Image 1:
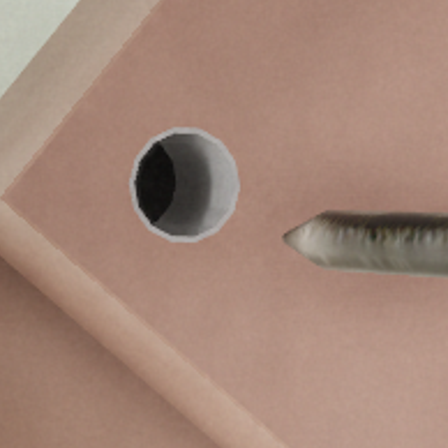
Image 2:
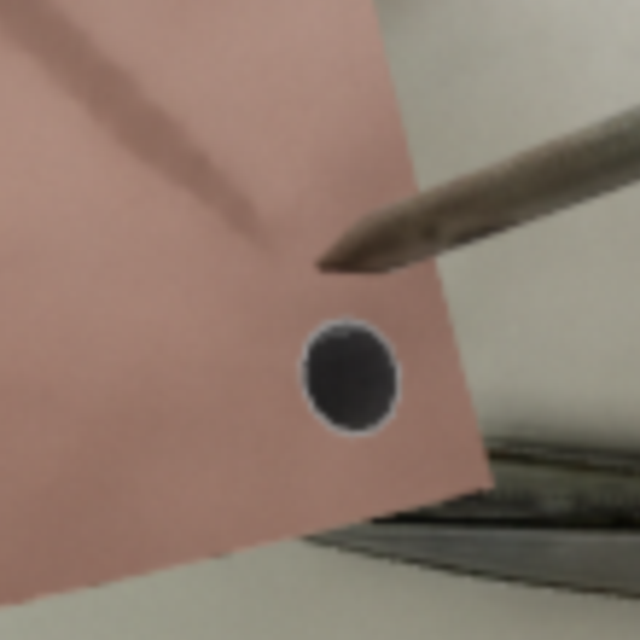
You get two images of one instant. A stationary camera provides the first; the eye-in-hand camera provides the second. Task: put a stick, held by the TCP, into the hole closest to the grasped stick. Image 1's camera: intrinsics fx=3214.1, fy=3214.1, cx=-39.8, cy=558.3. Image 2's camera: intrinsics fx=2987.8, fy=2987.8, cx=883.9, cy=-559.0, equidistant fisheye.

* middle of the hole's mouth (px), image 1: (184, 185)
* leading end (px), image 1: (288, 238)
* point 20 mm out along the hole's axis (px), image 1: (273, 191)
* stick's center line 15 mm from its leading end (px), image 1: (369, 241)
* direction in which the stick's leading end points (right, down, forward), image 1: [-0.30, -0.11, 0.95]
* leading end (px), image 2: (321, 264)
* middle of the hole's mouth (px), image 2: (351, 377)
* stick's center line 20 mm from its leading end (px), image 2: (460, 211)
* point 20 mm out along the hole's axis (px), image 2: (504, 338)
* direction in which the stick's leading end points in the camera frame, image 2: [-0.61, 0.40, 0.68]
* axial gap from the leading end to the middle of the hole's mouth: 0.25 cm
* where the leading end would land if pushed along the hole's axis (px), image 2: (303, 270)
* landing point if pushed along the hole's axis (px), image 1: (277, 237)
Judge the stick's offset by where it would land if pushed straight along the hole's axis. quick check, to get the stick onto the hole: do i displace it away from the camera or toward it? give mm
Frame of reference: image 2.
away from the camera, 1.3 mm
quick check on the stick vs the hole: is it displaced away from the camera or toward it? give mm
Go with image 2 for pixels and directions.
toward the camera, 1.3 mm
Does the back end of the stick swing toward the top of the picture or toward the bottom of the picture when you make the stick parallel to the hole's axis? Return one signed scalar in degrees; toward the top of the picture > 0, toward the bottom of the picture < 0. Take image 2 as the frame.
-2
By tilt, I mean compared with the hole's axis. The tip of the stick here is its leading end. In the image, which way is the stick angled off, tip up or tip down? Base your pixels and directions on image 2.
Tip down
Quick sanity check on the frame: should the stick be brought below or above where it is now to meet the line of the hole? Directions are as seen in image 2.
Below
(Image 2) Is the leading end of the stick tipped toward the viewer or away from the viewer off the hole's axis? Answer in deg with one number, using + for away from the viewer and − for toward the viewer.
3
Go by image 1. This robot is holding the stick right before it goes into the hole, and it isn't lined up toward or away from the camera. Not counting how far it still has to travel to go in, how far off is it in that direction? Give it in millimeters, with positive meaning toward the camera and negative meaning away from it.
-7.9 mm
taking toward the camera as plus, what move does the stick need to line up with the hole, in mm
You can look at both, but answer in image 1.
+7.9 mm
